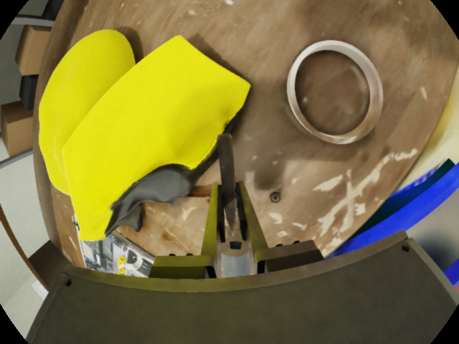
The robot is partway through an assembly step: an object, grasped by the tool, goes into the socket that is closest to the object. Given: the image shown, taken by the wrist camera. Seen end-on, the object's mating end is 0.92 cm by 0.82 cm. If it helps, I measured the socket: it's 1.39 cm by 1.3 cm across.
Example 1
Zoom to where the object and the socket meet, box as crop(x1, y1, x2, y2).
crop(190, 170, 290, 270)
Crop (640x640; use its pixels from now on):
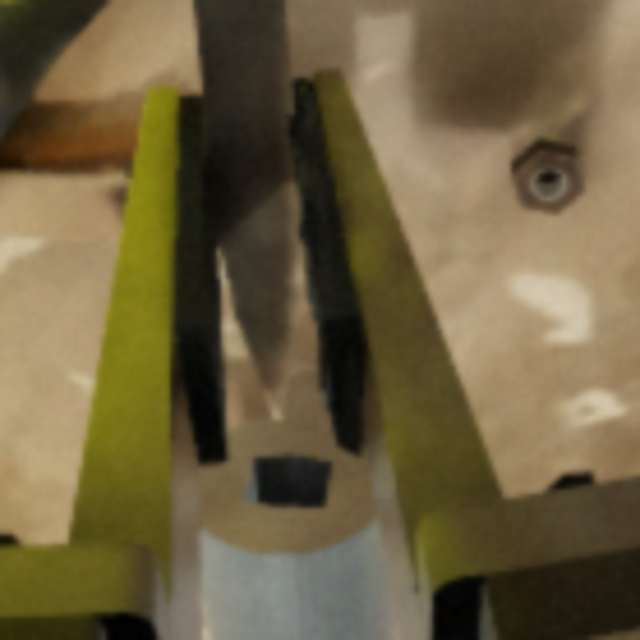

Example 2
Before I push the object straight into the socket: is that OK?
Not yet. Swing the object's rear end 16 degrees away from the camera, pivoting on its leading end. Turn it 12 degrees clockwise, as seen from its rear end. Move the object 2 mm away from the camera. Then slide it straight in.

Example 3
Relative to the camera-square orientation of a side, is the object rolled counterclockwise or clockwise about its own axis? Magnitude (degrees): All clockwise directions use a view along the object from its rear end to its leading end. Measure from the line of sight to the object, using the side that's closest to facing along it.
Unclear from this view: somewhere between 13 degrees clockwise and 17 degrees counterclockwise. A closer look or another angle would help.

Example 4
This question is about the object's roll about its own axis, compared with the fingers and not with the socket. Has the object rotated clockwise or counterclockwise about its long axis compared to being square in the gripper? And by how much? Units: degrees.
Unclear from this view: probably between 5 degrees clockwise and 25 degrees counterclockwise. I'd look again from closer, or from another side.

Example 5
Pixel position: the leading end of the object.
[276, 398]

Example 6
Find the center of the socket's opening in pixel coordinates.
[288, 480]

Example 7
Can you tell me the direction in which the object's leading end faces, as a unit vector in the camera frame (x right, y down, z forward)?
[0.07, 0.80, 0.60]

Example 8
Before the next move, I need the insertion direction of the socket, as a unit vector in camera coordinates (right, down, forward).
[0.08, 0.93, 0.35]

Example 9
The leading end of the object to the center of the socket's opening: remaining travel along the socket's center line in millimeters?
20 mm

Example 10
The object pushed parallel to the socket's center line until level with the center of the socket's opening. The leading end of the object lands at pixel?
[285, 487]

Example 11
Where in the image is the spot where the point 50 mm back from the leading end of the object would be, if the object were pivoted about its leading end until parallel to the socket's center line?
[249, 119]
